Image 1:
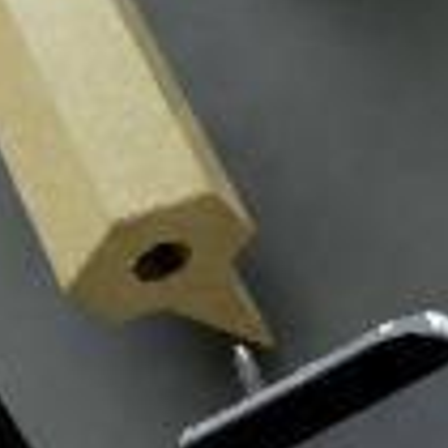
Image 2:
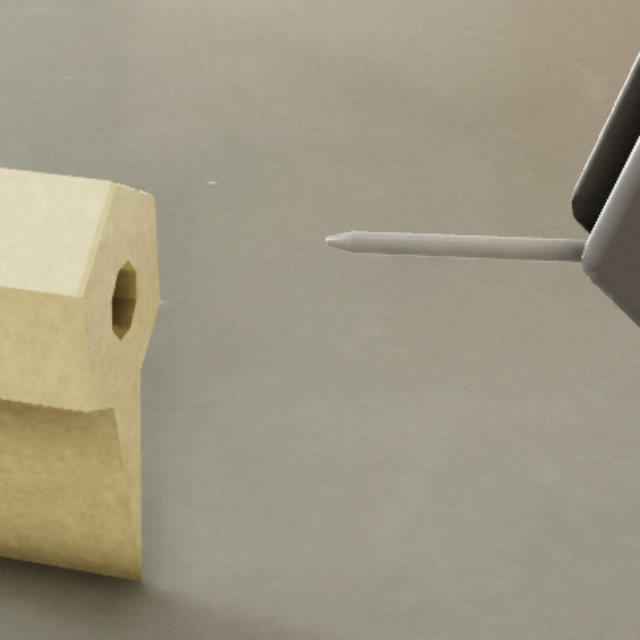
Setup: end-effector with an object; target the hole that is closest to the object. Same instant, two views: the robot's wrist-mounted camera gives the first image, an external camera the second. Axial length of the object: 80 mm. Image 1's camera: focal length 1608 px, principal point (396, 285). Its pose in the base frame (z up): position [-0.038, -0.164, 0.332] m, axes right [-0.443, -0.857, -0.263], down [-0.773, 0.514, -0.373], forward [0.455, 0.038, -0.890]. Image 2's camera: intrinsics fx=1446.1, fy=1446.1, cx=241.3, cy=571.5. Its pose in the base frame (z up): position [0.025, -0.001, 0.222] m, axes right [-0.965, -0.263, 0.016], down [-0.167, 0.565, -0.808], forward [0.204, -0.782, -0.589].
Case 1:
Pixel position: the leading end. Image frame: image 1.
(237, 345)
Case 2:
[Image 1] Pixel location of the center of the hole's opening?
(162, 261)
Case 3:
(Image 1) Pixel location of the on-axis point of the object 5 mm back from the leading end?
(252, 378)
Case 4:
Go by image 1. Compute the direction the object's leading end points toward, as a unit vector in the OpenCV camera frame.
[-0.40, -0.74, 0.54]
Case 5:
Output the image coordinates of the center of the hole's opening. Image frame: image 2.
(124, 300)
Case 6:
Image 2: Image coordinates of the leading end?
(325, 241)
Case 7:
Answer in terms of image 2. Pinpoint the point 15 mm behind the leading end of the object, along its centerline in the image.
(473, 247)
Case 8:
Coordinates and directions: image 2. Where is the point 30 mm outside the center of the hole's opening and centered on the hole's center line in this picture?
(407, 339)
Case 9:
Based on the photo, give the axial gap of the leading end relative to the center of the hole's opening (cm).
2.0
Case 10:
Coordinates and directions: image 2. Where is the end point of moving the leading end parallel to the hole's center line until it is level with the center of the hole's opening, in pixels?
(137, 218)
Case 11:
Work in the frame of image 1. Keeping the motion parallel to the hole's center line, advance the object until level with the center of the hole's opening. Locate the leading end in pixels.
(174, 219)
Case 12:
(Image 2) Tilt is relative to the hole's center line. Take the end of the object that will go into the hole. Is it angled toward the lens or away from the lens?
Away from the lens
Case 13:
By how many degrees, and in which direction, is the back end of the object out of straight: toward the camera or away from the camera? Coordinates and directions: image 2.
4°, toward the camera
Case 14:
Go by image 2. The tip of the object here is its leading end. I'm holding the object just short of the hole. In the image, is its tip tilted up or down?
Down
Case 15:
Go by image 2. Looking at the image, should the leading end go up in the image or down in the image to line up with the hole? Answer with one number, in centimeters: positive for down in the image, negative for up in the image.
0.9
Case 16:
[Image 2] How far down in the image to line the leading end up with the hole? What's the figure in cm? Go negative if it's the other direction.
0.9
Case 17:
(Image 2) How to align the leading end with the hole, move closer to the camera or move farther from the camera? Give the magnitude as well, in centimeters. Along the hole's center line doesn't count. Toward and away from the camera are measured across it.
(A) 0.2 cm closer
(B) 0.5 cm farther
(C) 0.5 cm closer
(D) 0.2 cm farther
A
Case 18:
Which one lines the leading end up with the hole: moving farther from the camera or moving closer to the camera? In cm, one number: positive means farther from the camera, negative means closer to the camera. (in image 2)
-0.2
